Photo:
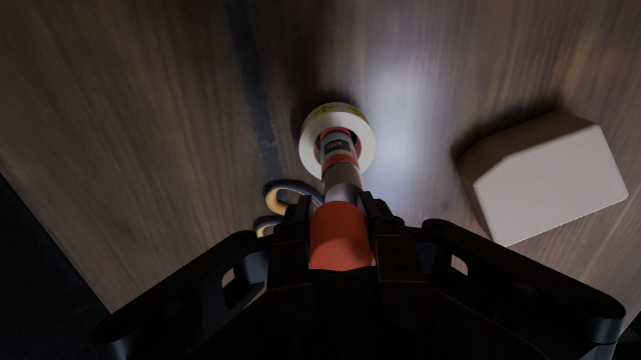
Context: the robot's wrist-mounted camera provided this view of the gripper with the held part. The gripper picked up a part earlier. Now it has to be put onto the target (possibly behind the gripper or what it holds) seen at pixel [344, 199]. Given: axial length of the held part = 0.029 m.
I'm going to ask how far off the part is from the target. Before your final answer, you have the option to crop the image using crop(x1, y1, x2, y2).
crop(250, 140, 390, 280)
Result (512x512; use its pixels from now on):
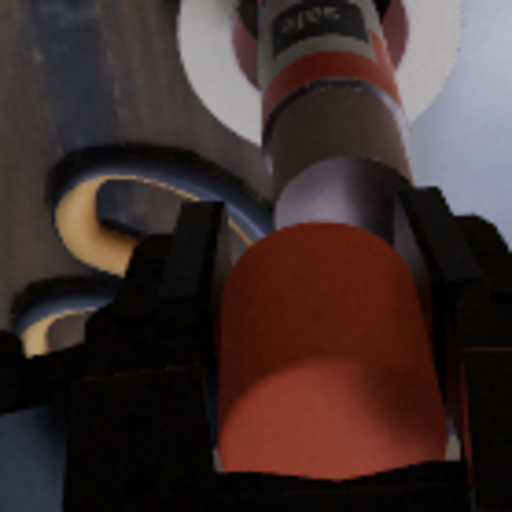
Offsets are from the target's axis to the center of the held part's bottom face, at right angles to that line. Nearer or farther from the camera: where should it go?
farther
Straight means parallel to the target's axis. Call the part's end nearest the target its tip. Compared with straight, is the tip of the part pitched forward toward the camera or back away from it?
The tip is pitched back away from the camera.
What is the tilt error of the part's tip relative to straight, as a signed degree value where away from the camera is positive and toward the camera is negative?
+4°
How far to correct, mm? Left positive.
-6 mm
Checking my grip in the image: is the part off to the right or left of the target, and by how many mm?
Left, 6 mm
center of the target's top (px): [347, 218]
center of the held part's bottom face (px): [318, 303]
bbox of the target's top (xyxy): [273, 155, 421, 276]
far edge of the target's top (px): [353, 276]
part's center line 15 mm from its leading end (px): [325, 372]
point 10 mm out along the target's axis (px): [352, 255]
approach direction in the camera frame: [-0.01, -0.51, 0.86]
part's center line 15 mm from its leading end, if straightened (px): [326, 379]
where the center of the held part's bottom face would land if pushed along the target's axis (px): [309, 205]
